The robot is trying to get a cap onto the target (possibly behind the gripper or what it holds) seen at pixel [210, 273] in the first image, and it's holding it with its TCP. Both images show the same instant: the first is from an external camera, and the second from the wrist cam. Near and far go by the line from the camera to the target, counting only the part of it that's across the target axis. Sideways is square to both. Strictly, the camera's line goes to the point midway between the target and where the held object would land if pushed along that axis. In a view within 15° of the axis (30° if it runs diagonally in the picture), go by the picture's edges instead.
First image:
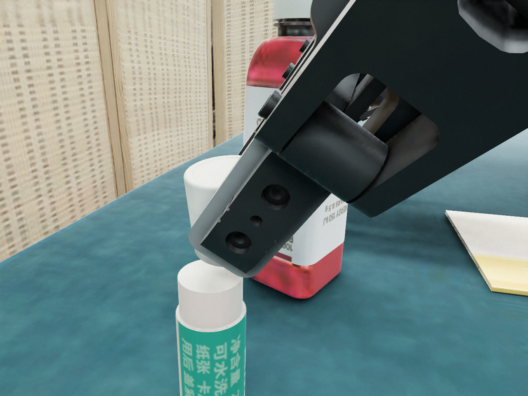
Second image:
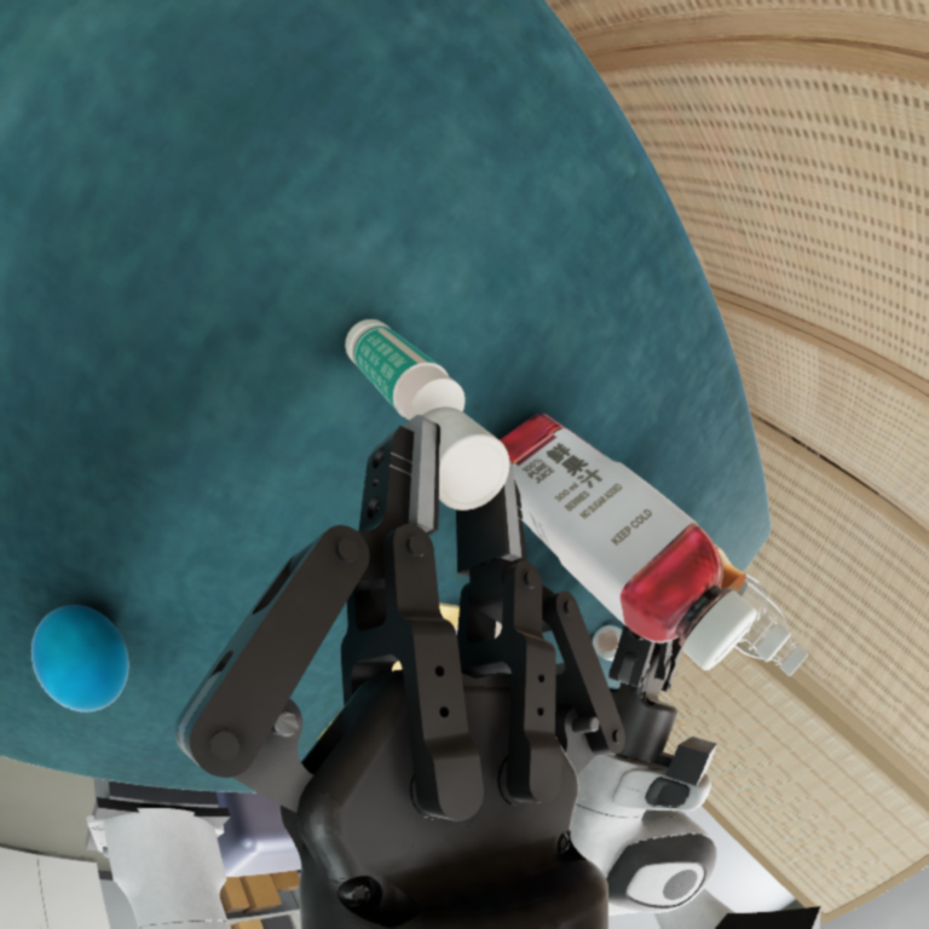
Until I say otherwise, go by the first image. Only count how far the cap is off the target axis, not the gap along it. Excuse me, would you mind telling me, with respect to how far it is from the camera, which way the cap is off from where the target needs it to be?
Too near the camera
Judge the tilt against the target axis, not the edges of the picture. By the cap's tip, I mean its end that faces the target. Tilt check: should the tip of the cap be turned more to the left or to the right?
left
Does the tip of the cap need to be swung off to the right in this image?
No.
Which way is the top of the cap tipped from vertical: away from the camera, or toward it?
toward
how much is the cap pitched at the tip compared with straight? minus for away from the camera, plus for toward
-6°
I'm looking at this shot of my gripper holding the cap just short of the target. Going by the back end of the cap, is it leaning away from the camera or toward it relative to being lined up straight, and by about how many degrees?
Toward the camera, 6°
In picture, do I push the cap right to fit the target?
No
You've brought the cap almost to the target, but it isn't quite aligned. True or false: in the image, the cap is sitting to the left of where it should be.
False
